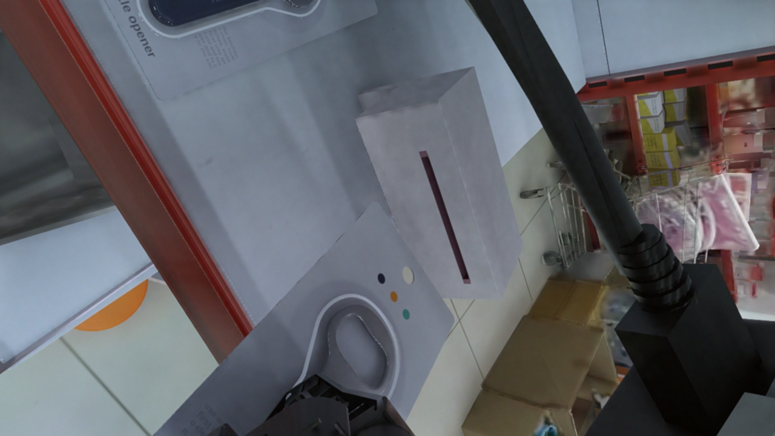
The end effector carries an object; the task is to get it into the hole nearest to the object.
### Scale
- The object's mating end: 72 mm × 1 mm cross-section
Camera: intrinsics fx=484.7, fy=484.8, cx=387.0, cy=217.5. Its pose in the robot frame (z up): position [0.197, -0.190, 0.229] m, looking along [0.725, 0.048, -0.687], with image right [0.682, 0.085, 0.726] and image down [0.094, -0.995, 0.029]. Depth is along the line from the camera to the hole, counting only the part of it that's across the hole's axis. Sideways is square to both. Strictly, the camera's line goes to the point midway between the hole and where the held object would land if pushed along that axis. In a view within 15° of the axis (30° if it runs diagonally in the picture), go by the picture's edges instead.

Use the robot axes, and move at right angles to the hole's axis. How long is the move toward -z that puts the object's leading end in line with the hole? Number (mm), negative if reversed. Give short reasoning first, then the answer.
Move to the right ≈ 1.1 mm, along [0.54, -0.49, 0.69]
Move further from the camera ≈ -2.3 mm, along [0.30, -0.65, -0.70]
z: 1.1 × 0.69 + -2.3 × -0.7 = 2.4 mm
So: -2.4

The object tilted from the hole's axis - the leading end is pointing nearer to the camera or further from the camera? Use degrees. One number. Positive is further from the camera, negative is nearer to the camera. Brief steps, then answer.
If it were straight, the object would be seen about 45° from end-on
It's seen about 43° from end-on
Its tail end leans 45 - 43 = 2° nearer to the camera, so its leading end points further from the camera
So: 2

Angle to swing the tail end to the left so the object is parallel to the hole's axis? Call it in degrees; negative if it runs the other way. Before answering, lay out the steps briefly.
Leading end at [417, 261]
50 mm back along its center line: [369, 333]
If it were straight, that would be at [367, 334]
The difference has a component of 0.9 px to the right
At about 2.52 px/mm, that's 0.9 / 2.52 = 0.4 mm
Its tail end leans asin(0.4 / 50) = 0° that way
So: 0

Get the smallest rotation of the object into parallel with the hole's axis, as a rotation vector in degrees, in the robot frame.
[1, -1, 1]

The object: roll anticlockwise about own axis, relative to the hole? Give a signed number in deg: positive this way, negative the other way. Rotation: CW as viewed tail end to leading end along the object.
15

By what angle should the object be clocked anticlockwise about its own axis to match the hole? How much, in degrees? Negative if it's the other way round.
-15

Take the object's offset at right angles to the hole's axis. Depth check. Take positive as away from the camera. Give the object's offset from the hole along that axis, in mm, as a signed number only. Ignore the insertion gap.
+2.3

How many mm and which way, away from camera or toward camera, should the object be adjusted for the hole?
2.3 mm toward the camera.

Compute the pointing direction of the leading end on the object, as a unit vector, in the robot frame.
[0.79, 0.57, -0.23]
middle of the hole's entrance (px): [446, 221]
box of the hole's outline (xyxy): [421, 156, 469, 279]
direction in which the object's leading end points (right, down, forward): [0.42, -0.50, 0.76]
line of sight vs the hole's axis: 39°
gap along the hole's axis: 34.7 mm
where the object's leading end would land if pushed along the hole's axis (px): [443, 223]
